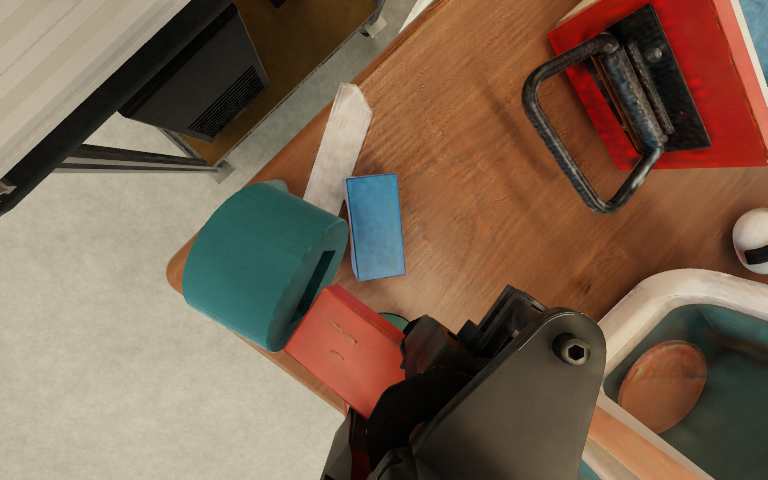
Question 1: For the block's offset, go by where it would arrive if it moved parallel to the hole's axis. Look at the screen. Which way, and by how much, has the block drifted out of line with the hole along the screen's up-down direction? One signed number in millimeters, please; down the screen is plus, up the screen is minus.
+10.4 mm
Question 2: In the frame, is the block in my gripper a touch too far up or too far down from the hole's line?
down
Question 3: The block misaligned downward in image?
Yes
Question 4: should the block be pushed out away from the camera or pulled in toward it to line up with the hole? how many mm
pushed out away from the camera, 3.5 mm
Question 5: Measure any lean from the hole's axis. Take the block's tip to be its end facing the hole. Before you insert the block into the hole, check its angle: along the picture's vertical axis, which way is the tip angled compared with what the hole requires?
Up
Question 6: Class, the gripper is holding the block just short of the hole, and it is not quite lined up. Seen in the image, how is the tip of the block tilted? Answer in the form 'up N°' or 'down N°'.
up 9.1°
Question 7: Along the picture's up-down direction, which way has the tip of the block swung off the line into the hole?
Upward
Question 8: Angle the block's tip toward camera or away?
toward
